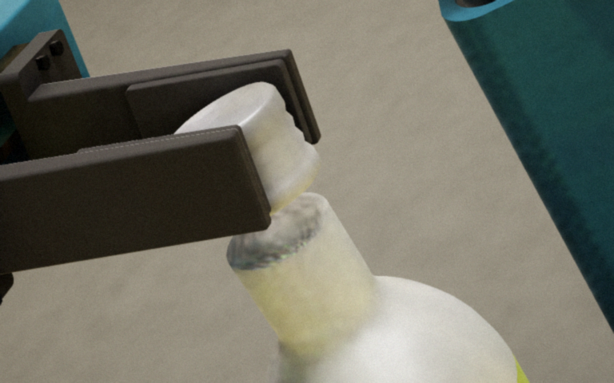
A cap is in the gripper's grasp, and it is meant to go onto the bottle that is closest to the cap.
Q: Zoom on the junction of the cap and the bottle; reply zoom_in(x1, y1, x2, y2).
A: zoom_in(210, 80, 450, 320)
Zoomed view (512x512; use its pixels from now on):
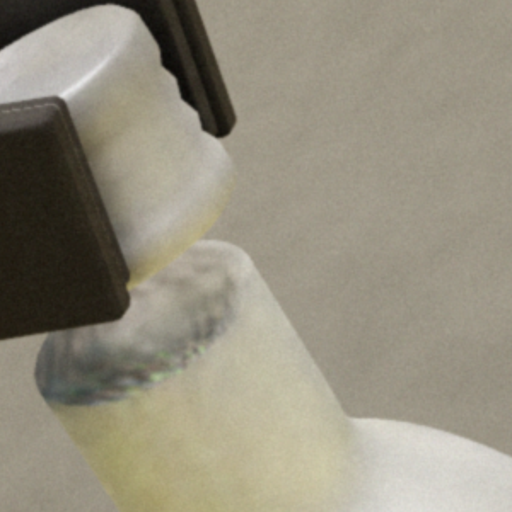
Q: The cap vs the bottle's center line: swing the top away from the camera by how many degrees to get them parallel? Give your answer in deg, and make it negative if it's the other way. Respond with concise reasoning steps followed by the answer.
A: If it were straight, the cap would be seen about 62° from end-on
It's seen about 72° from end-on
Its top leans 72 - 62 = 10° further from the camera, so its bottom points nearer to the camera
Final answer: -10
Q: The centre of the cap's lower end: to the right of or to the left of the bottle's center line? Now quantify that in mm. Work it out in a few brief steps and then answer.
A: Bottom at (126, 247), bottle at (143, 323)
Gap along the axis ≈ 9.8 mm
Pushed straight on, it lands at (169, 314)
Its miss has a component of 26.4 px to the right
Scale that way ≈ 9.24 px/mm
Offset = 26.4 / 9.24 = 2.9 mm
Final answer: 2.9 mm right
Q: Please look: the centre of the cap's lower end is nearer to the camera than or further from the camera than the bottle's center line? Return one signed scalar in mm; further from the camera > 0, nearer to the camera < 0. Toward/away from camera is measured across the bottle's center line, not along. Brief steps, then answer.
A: Bottom at (126, 247), bottle at (143, 323)
Gap along the axis ≈ 9.8 mm
Pushed straight on, it lands at (169, 314)
Its miss has a component of 6.2 px nearer to the camera
Scale that way ≈ 4.55 px/mm
Offset = 6.2 / 4.55 = 1.4 mm
Final answer: -1.4
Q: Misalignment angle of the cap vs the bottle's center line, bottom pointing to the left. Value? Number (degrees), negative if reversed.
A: 0
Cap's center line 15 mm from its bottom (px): (52, 134)
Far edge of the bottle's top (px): (111, 272)
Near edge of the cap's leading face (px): (149, 283)
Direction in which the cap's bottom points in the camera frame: [0.51, 0.80, 0.31]
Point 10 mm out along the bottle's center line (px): (99, 255)
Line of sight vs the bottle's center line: 60 degrees
